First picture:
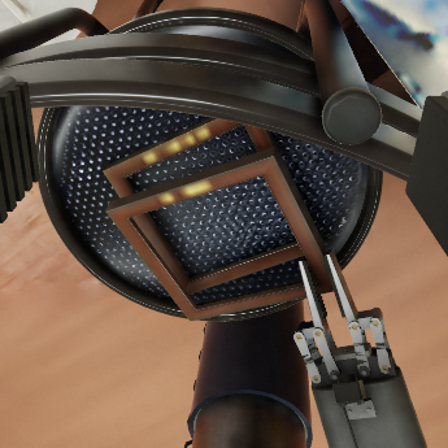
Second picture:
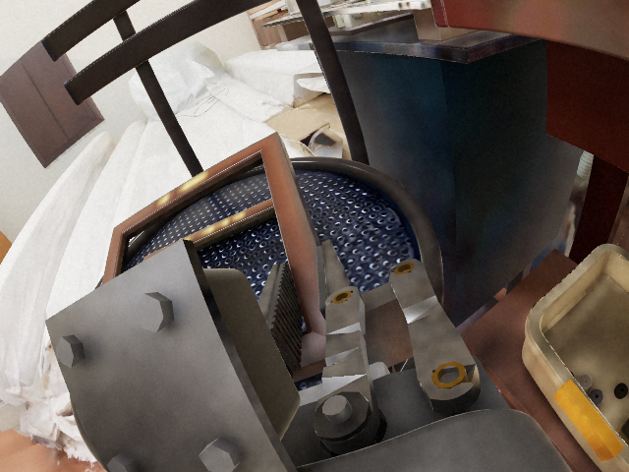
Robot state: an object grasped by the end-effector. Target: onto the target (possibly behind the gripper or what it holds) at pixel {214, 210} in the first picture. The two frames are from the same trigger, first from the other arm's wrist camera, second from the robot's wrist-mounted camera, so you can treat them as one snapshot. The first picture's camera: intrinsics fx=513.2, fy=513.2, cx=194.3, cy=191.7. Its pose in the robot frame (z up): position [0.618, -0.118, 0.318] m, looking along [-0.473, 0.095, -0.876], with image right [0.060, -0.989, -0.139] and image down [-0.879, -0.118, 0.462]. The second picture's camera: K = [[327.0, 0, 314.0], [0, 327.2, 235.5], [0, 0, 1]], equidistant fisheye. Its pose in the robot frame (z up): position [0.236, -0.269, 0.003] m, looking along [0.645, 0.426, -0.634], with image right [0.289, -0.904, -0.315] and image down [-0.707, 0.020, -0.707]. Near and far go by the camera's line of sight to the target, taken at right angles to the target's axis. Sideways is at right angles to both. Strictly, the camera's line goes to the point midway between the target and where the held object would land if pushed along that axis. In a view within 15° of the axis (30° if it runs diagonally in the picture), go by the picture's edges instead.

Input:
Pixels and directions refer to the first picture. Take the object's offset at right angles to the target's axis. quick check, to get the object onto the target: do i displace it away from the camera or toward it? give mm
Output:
toward the camera, 13.5 mm
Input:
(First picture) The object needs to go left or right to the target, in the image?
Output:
Left
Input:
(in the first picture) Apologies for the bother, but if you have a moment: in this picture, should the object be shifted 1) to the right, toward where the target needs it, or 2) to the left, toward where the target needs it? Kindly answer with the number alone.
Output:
2
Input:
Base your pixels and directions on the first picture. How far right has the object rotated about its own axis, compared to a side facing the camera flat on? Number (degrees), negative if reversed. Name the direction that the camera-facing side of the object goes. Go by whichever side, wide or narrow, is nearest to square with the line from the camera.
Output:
-31
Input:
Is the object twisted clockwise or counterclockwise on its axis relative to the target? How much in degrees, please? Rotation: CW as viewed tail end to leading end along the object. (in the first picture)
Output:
Clockwise, 2°
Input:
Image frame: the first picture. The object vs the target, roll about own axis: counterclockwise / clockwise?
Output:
Clockwise
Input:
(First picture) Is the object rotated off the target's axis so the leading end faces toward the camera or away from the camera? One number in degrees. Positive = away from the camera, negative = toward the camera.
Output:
-11
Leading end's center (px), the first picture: (226, 241)
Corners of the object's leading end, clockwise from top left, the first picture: (109, 201), (274, 146), (339, 279), (191, 311)
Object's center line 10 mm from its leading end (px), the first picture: (225, 248)
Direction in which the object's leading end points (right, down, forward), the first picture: [0.14, -0.62, 0.77]
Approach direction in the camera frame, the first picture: [0.14, -0.46, 0.88]
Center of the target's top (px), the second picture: (210, 289)
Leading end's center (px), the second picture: (193, 277)
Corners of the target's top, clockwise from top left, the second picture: (143, 256), (292, 188), (351, 346), (115, 417)
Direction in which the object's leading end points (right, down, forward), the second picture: [0.36, 0.56, 0.75]
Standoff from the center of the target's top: 34.7 mm
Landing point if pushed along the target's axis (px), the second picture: (219, 306)
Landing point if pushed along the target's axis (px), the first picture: (229, 224)
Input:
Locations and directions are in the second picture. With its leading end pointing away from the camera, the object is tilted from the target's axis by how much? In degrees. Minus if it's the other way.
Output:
6
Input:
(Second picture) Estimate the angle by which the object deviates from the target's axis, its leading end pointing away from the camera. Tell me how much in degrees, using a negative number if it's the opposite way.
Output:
6
